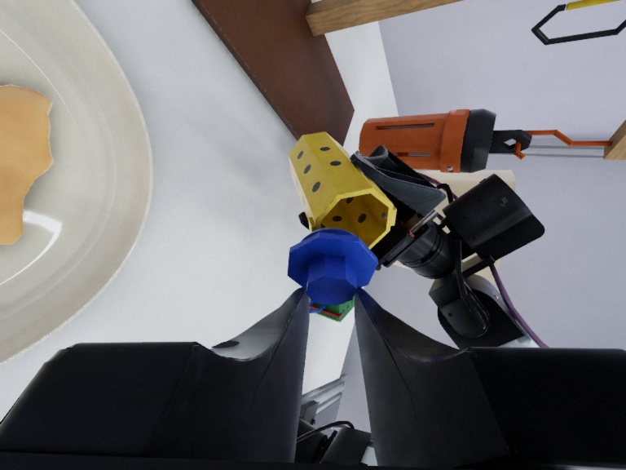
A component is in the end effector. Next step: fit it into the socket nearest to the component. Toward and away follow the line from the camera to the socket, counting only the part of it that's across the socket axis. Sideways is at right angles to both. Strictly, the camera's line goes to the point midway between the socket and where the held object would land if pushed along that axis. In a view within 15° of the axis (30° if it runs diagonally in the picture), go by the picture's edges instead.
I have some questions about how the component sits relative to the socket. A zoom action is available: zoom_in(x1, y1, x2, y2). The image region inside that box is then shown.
zoom_in(190, 150, 390, 350)
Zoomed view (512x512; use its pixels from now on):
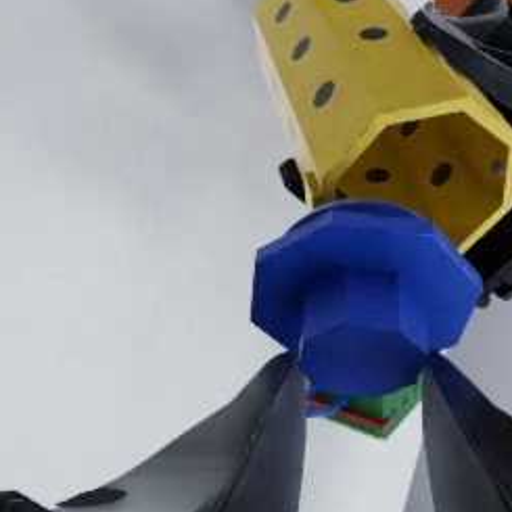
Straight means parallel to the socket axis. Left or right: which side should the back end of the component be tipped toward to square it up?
Right
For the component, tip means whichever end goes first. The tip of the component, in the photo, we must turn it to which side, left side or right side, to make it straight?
left
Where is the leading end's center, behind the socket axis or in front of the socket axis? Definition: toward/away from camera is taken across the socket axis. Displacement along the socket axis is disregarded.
behind
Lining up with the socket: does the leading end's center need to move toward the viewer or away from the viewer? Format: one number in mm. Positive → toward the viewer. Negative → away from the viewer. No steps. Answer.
+2.3
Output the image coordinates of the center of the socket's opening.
(422, 194)
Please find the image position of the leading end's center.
(361, 254)
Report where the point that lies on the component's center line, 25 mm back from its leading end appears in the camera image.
(362, 346)
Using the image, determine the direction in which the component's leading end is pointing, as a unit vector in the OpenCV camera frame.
[0.05, -0.69, 0.72]
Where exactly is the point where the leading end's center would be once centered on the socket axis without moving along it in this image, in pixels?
(432, 210)
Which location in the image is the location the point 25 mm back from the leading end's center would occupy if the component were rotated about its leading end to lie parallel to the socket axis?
(396, 336)
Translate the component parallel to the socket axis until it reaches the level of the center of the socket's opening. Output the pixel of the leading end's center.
(354, 237)
